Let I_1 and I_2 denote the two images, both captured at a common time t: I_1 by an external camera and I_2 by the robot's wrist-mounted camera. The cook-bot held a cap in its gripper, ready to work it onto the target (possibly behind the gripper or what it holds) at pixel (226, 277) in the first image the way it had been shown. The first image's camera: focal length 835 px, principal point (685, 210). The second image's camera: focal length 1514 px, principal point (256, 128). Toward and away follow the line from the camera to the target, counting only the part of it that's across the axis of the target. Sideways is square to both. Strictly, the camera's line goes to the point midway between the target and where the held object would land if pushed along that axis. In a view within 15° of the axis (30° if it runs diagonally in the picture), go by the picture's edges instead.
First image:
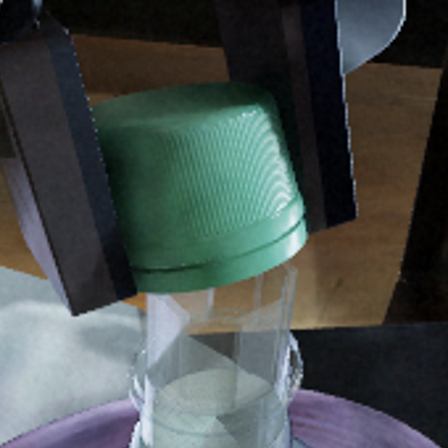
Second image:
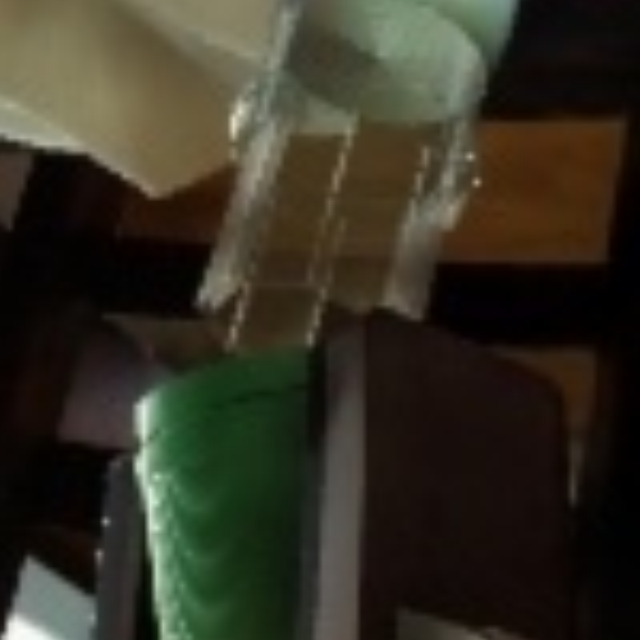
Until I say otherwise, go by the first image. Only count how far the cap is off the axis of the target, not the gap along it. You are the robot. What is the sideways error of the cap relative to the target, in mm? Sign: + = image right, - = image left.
-2 mm
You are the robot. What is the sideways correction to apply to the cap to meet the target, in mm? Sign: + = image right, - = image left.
+2 mm
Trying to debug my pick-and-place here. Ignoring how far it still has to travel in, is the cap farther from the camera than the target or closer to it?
Closer
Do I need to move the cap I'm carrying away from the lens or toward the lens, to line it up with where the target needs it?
I need to move it away from the lens.
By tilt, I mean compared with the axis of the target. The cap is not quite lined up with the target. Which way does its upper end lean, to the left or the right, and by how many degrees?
To the left, 16°
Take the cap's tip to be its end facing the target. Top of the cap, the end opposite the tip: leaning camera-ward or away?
Away
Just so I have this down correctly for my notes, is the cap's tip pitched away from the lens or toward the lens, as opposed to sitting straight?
Toward
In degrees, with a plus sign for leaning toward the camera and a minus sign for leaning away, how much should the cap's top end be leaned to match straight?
+19°
